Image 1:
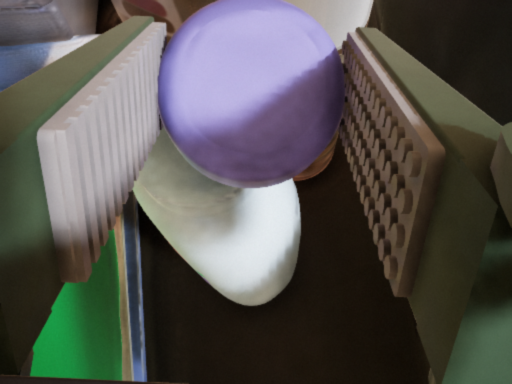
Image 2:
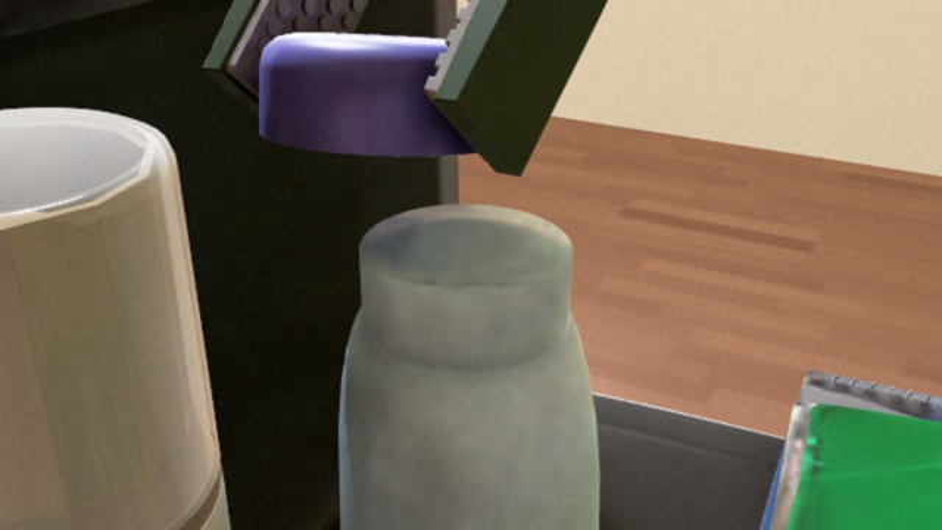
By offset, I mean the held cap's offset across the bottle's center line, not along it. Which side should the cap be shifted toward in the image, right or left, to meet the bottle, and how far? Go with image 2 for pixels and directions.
Right, 15 mm
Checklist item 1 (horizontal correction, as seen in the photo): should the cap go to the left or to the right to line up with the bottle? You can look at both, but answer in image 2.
Right
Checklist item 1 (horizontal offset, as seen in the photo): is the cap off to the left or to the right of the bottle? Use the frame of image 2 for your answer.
Left
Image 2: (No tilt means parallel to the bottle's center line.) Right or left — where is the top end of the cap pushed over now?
It is pushed over to the right.
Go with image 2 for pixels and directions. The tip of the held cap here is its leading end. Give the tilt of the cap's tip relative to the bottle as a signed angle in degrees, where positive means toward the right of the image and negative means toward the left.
-3°
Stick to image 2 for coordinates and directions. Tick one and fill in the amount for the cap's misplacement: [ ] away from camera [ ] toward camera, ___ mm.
Away from camera, 9 mm
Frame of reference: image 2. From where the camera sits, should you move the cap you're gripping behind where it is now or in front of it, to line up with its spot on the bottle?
In front
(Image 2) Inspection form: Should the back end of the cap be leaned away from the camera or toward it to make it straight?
The back end should be leaned 12° toward the camera.
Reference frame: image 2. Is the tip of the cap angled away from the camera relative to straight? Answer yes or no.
no
